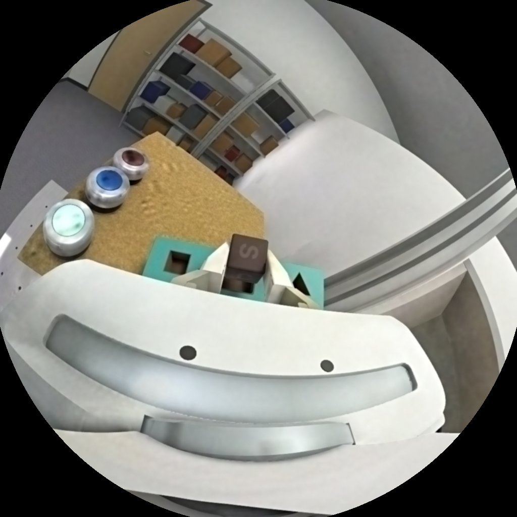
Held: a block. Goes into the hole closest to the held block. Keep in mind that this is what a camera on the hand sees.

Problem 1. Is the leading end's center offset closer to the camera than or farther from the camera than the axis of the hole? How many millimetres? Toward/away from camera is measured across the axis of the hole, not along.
4.1 mm farther
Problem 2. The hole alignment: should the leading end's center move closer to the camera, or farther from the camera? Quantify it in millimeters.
4.1 mm closer
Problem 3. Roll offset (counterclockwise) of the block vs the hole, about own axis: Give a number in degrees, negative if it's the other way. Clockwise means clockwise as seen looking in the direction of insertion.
0
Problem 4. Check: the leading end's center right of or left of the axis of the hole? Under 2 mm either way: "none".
none
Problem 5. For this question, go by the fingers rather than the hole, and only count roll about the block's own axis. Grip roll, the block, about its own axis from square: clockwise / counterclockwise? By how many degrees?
1° counterclockwise
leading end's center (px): (243, 266)
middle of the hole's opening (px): (238, 275)
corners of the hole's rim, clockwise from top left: (226, 258), (256, 264), (252, 293), (220, 287)
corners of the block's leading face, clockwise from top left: (230, 248), (260, 254), (257, 284), (224, 278)
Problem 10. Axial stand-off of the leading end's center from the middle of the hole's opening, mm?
Can't tell exactly at this size: about 3 to 24 mm. A closer look would help.
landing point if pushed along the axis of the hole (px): (241, 272)
